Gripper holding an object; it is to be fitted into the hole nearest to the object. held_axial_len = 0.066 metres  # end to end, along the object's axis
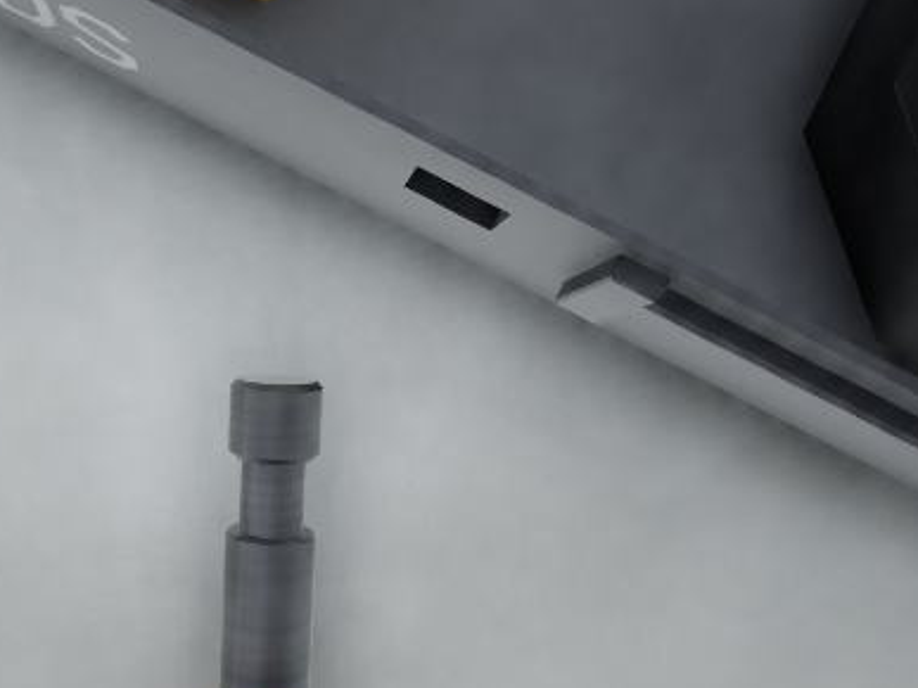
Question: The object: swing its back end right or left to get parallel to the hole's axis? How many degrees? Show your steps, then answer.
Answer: Leading end at x=277, y=379
20 mm back along its center line: x=267, y=607
If it were straight, that would be at x=168, y=589
The difference has a component of 96.5 px right
At about 11.67 px/mm, that's 96.5 / 11.67 = 8.3 mm
Its back end leans asin(8.3 / 20) = 25° that way, so its leading end points left
Final answer: Left, 25 degrees
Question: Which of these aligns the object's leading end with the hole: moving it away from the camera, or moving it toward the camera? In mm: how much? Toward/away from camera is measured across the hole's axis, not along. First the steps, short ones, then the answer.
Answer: Leading end at x=277, y=379, hole at x=455, y=199
Gap along the axis ≈ 22.8 mm
Pushed straight in, it lands at x=397, y=145
Its miss has a component of 21.6 px toward the camera
Scale that way ≈ 2.67 px/mm
Offset = 21.6 / 2.67 = 8.1 mm
Final answer: Away, 8.1 mm
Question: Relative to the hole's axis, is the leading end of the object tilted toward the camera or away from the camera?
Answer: Toward
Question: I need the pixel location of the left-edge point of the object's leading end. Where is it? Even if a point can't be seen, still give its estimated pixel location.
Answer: x=230, y=376
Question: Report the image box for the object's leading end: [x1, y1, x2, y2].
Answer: [230, 373, 323, 385]
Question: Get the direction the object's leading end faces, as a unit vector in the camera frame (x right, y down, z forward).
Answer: [0.04, -0.99, -0.09]
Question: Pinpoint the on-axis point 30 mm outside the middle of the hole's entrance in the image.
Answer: x=307, y=488
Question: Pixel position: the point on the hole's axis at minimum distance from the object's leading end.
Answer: x=343, y=418
